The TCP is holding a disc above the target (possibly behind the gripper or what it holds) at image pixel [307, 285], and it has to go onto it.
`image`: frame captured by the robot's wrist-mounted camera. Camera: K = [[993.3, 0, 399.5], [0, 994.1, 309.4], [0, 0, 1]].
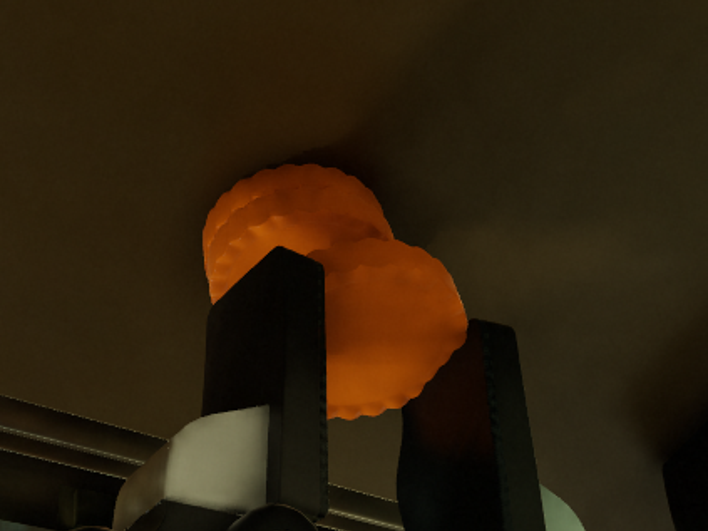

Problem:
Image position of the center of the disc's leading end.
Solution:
(354, 318)
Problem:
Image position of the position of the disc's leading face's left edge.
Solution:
(251, 342)
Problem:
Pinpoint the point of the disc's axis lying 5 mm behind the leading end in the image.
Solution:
(361, 341)
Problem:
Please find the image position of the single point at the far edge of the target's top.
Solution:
(321, 348)
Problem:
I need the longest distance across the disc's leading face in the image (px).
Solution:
210
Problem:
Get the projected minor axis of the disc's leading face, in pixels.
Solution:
147
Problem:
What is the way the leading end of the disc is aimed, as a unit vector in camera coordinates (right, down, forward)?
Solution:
[-0.22, -0.68, 0.70]
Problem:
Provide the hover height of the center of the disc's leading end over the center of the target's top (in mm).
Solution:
15
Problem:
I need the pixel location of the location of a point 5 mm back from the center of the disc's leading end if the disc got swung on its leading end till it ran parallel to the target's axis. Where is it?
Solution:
(360, 342)
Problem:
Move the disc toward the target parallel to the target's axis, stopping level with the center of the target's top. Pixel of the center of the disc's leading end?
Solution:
(340, 253)
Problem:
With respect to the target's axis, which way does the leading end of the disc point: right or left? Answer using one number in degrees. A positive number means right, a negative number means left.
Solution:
-2
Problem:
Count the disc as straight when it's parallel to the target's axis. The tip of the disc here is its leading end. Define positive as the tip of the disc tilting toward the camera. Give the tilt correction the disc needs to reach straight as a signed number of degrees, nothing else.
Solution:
2
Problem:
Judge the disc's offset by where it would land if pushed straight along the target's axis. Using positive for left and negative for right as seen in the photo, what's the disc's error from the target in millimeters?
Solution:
-6 mm
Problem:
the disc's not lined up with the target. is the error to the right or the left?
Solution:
to the right
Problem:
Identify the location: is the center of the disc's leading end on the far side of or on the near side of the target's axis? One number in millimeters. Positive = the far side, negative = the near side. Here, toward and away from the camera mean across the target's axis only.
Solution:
-6
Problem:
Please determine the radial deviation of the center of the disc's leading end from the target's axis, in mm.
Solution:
9
